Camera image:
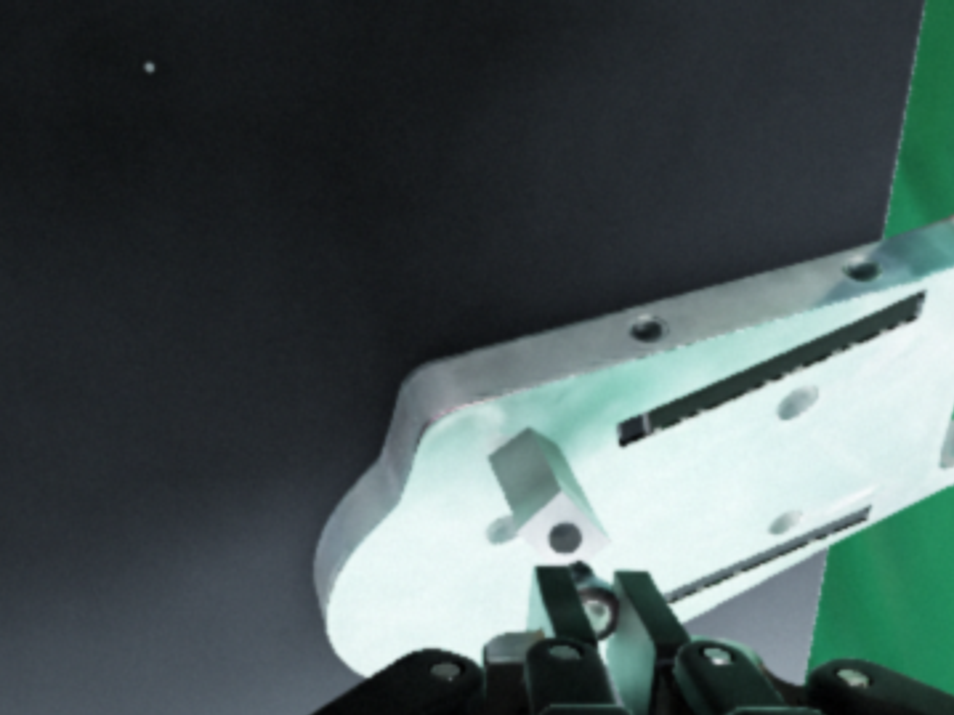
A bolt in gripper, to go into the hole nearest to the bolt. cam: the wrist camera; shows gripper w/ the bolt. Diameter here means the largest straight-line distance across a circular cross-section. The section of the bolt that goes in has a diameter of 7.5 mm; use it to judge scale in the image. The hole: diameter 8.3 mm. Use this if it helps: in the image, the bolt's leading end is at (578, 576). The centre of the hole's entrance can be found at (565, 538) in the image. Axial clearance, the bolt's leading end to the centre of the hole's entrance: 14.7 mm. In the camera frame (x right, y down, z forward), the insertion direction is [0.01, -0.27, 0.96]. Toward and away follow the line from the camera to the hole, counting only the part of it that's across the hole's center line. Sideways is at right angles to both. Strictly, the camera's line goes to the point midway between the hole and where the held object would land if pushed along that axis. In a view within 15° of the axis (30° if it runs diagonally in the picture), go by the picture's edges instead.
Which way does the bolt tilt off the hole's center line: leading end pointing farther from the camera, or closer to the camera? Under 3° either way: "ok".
ok

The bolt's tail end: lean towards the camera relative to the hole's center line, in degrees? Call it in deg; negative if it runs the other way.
+1

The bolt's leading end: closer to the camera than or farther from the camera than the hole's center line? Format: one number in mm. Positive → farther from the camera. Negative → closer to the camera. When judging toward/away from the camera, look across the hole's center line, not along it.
+4.7

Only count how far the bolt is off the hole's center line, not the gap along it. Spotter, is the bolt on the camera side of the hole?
No
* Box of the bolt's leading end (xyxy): [561, 561, 594, 592]
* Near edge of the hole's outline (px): (558, 523)
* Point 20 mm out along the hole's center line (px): (575, 565)
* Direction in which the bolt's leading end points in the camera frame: [0.02, -0.25, 0.97]
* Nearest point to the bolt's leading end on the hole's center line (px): (572, 557)
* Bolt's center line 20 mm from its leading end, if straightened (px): (591, 610)
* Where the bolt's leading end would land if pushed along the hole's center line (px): (570, 556)
